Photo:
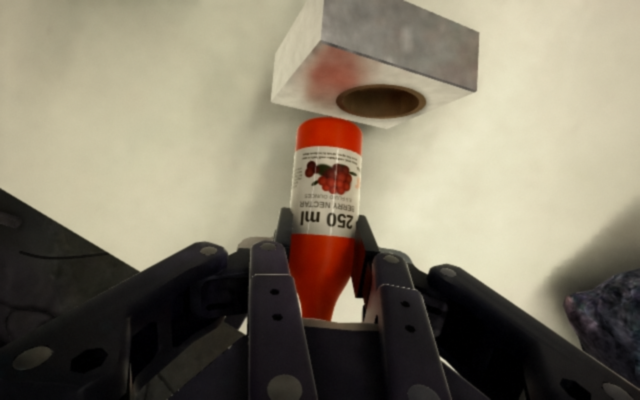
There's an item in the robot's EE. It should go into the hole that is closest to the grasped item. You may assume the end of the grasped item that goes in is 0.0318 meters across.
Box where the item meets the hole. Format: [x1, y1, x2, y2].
[90, 30, 430, 370]
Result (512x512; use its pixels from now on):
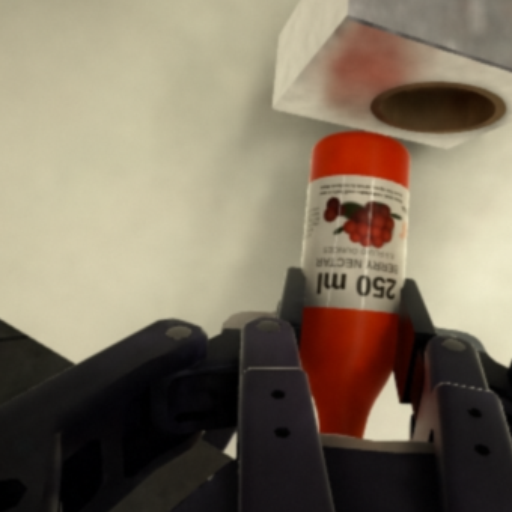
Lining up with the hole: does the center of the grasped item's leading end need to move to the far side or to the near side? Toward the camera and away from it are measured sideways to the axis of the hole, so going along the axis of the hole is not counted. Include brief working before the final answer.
Leading end at (361, 147), hole at (436, 111)
Gap along the axis ≈ 8.3 mm
Pushed straight in, it lands at (363, 122)
Its miss has a component of 15.4 px to the far side
Scale that way ≈ 1.19 px/mm
Offset = 15.4 / 1.19 = 12.9 mm
Final answer: near side
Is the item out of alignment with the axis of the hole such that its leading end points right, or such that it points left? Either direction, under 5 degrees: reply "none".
none
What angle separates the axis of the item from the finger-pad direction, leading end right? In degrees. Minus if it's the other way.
-2
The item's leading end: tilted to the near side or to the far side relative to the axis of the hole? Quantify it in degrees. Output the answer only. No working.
far side, 5 degrees
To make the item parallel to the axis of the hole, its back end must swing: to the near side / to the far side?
far side
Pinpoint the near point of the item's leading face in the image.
(359, 127)
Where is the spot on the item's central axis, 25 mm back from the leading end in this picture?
(356, 222)
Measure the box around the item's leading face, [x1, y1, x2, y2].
[315, 127, 408, 164]
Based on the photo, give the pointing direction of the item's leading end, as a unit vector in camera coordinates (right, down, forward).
[0.07, -0.98, 0.17]
